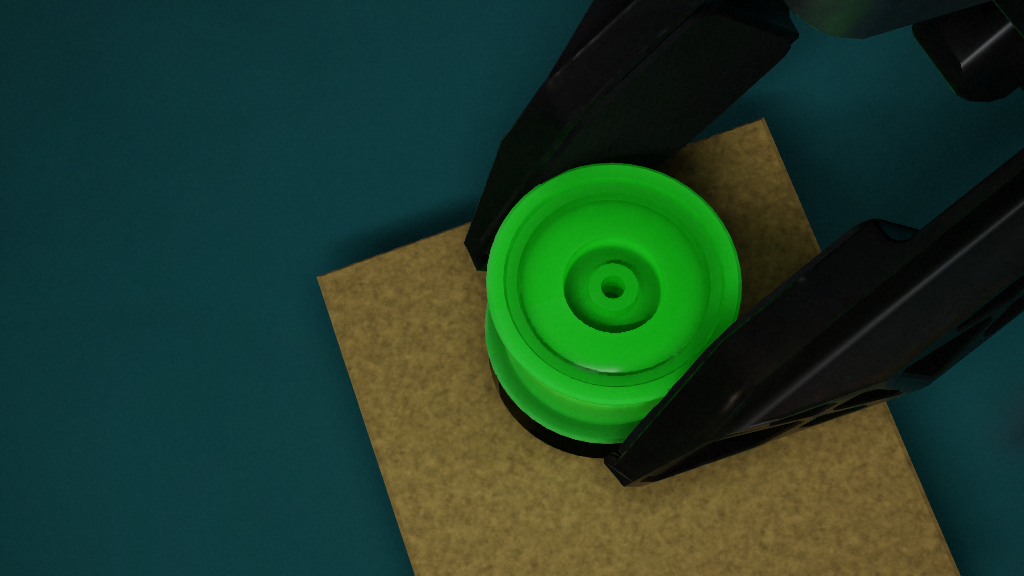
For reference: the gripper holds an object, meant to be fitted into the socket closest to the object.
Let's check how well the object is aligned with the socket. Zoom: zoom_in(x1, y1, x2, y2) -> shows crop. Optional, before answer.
zoom_in(440, 80, 880, 520)
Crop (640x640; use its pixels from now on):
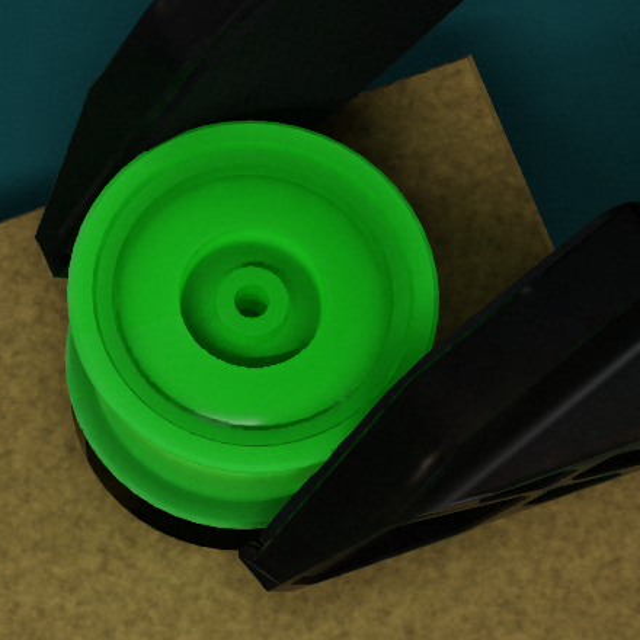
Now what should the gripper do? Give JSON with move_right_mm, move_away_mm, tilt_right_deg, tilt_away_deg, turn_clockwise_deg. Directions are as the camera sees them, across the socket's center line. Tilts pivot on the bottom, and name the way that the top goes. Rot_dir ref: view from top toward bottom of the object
{"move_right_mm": -0.1, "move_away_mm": 0.5, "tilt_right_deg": -7, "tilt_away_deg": 4, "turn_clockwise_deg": 0}
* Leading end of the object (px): (240, 360)
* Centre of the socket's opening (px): (244, 383)
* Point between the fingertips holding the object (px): (148, 409)
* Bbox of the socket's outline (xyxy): [71, 222, 418, 550]
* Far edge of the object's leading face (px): (207, 199)
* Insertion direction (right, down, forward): [0.11, 0.37, 0.92]
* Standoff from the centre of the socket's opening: 7 mm
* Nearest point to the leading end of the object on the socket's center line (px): (238, 356)
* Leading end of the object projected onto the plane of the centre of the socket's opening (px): (245, 387)
